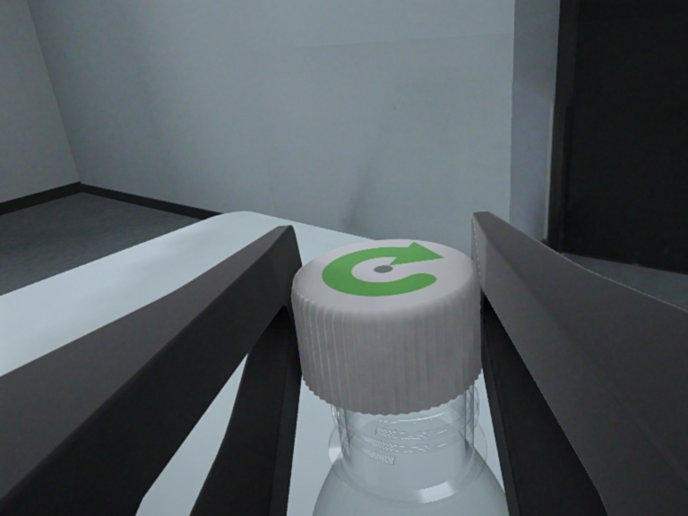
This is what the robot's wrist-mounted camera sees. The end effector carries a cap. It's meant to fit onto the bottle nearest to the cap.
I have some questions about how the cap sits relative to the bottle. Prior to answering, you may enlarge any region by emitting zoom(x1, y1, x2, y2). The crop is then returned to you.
zoom(170, 146, 540, 516)
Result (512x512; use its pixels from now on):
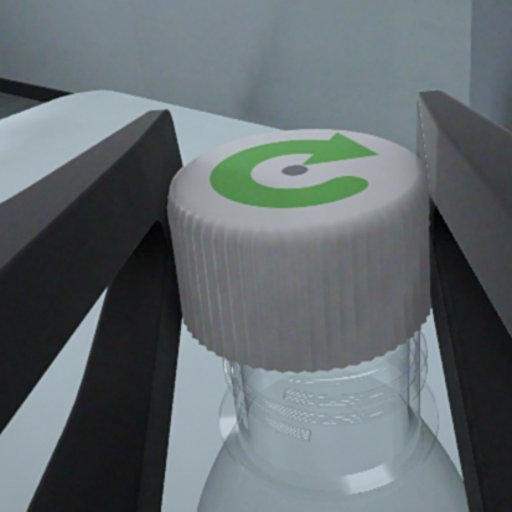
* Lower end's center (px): (304, 293)
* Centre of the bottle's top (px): (320, 318)
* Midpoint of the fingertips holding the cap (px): (296, 144)
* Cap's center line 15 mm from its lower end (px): (296, 185)
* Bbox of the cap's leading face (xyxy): [181, 235, 432, 373]
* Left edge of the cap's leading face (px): (181, 300)
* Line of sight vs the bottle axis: 54 degrees

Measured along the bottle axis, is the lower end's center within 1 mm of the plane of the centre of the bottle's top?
No
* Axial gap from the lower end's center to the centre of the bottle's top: 10.2 mm
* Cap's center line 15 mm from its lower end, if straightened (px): (297, 187)
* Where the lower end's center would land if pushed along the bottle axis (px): (309, 358)

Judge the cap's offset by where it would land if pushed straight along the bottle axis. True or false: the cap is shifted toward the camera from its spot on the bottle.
True

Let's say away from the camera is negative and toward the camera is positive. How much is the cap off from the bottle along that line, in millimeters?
+8.7 mm

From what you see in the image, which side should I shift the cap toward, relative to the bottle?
The right

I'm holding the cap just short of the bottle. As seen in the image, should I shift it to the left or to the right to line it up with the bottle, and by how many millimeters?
To the right, 1.9 mm

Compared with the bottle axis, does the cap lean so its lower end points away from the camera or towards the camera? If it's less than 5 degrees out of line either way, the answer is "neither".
neither

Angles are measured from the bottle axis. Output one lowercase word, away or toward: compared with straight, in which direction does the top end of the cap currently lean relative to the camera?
away

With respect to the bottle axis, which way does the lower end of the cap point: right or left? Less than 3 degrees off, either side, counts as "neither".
neither
